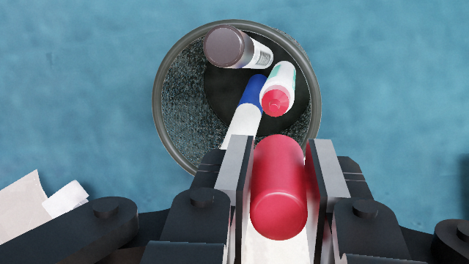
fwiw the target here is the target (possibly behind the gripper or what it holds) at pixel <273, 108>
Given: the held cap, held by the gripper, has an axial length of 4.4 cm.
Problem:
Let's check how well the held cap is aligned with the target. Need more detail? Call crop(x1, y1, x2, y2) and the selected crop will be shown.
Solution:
crop(190, 80, 310, 200)
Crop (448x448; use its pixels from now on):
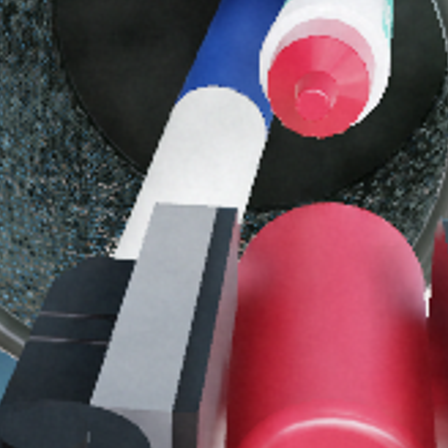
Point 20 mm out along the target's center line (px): (293, 144)
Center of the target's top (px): (312, 105)
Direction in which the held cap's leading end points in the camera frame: [0.10, -0.26, 0.96]

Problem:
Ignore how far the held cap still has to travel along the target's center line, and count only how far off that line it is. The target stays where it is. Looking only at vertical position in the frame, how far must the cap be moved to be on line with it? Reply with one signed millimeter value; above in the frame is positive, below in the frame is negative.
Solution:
+11 mm
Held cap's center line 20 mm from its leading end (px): (329, 374)

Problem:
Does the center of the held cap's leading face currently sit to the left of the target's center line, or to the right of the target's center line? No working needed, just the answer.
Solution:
Right

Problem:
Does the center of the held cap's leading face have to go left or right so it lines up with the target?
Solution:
Left

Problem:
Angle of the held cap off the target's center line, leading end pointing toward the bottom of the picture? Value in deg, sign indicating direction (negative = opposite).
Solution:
0
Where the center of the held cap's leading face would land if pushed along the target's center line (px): (354, 198)

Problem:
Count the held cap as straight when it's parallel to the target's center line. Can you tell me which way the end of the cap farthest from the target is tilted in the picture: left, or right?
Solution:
Right

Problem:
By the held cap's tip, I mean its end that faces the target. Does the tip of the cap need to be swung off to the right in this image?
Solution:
Yes.

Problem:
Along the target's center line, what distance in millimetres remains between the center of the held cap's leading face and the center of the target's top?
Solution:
Can't tell exactly when looking along the axis: roughly 25 to 44 mm. A side view would help.
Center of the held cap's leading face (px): (328, 293)
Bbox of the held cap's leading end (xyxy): [233, 202, 424, 382]
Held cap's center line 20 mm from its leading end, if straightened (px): (307, 371)
